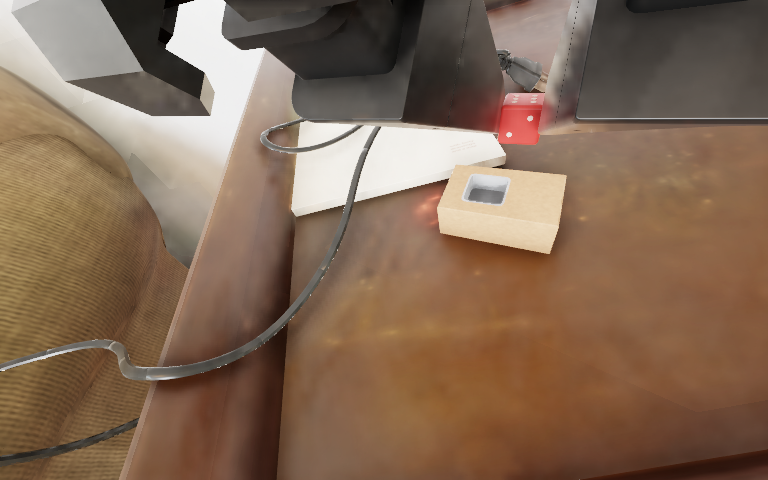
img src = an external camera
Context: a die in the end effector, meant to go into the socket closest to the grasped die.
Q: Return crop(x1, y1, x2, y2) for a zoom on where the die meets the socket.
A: crop(420, 100, 590, 270)
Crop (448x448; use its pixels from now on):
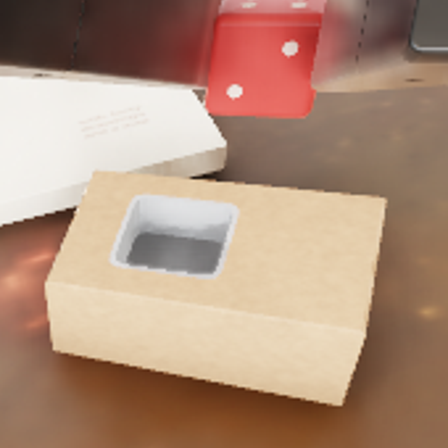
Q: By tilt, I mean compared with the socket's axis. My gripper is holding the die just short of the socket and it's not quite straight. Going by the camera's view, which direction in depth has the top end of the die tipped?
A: Away from the camera
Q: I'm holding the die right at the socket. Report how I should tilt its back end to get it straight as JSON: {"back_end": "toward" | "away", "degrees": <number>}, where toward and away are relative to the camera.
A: {"back_end": "toward", "degrees": 10.9}
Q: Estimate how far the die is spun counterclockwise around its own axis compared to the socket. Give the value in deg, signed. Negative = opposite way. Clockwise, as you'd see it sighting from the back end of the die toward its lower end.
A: 2.2
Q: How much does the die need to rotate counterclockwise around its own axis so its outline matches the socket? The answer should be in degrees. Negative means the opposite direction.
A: -2.2
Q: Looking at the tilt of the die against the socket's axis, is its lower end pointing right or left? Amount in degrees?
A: Left, 1.6 deg
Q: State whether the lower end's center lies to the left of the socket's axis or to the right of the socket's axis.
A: Right
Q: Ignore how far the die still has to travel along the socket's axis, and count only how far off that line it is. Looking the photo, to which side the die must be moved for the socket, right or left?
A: Left
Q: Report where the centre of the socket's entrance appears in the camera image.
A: (174,234)
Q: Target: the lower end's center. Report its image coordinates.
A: (260,98)
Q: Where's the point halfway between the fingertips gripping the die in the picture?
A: (257,61)
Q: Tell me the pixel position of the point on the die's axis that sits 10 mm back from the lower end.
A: (271,27)
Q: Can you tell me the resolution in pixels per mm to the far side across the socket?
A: 4.2
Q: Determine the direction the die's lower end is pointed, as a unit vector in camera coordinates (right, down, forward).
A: [0.14, 0.74, 0.66]
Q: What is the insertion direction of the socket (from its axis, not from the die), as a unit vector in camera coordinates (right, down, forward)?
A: [0.22, 0.60, 0.77]
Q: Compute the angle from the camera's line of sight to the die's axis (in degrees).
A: 65.6 deg
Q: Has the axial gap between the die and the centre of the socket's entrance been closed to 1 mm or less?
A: No
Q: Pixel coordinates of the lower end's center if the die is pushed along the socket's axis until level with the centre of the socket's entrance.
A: (242,225)
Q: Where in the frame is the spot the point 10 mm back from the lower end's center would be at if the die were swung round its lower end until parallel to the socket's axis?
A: (268,34)
